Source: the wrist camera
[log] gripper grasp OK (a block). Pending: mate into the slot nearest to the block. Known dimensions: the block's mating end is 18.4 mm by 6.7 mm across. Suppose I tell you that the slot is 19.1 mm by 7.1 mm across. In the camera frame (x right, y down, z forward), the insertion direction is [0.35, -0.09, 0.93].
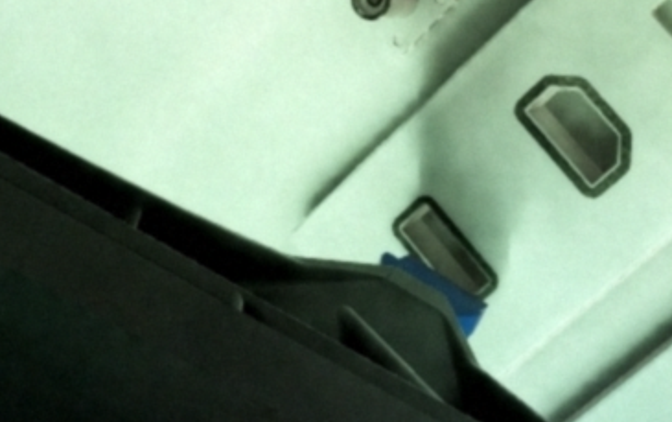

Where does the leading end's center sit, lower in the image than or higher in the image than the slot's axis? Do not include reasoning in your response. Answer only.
lower
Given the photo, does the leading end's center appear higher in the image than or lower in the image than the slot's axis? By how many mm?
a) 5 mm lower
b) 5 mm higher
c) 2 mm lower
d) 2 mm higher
a
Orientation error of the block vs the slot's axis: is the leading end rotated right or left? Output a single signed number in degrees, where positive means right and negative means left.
1
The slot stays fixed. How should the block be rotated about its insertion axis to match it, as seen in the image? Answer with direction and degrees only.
clockwise 20 degrees
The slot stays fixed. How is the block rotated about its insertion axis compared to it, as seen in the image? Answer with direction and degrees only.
counterclockwise 20 degrees
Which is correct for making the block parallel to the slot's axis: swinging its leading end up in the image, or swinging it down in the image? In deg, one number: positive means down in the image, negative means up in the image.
-3
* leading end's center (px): (440, 293)
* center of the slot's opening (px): (443, 254)
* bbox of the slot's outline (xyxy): [400, 205, 487, 302]
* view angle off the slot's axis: 24 deg
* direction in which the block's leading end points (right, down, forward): [0.36, -0.04, 0.93]
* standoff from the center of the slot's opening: 9 mm
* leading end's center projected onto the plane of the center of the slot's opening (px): (456, 282)
